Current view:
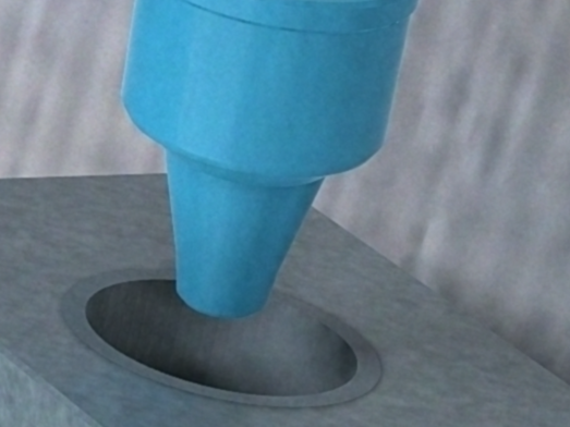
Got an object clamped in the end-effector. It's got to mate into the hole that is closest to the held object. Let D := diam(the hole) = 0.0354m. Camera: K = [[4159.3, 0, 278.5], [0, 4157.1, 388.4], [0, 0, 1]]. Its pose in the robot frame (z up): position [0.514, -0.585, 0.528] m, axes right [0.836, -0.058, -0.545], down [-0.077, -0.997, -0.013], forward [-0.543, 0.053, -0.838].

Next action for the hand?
Swing the object's tail end 3° right and 4° away from the camera, pivoting on its leading end. Shift the object 1.2 mm right and 1.6 mm away from the camera. Then guide it straight in.
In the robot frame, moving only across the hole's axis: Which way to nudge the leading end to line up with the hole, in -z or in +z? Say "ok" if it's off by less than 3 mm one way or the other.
ok
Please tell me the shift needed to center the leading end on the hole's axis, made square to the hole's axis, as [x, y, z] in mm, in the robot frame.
[0.3, 0.3, -1.9]
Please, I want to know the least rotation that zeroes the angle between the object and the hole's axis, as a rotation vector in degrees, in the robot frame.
[-4, 2, 0]
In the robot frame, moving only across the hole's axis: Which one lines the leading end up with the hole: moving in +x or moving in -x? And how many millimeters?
+x, 0.3 mm
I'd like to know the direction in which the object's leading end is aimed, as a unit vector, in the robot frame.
[-0.44, -0.85, -0.28]
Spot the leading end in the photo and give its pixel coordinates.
x=220, y=301
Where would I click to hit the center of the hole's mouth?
x=221, y=336
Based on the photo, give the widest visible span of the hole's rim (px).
279 px
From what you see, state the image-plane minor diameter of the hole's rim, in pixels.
101 px
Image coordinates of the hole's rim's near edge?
x=210, y=387
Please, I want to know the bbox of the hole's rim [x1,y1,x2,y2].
[85, 279, 357, 396]
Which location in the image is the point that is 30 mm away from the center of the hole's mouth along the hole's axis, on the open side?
x=272, y=117
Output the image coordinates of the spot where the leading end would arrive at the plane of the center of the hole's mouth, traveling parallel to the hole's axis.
x=211, y=338
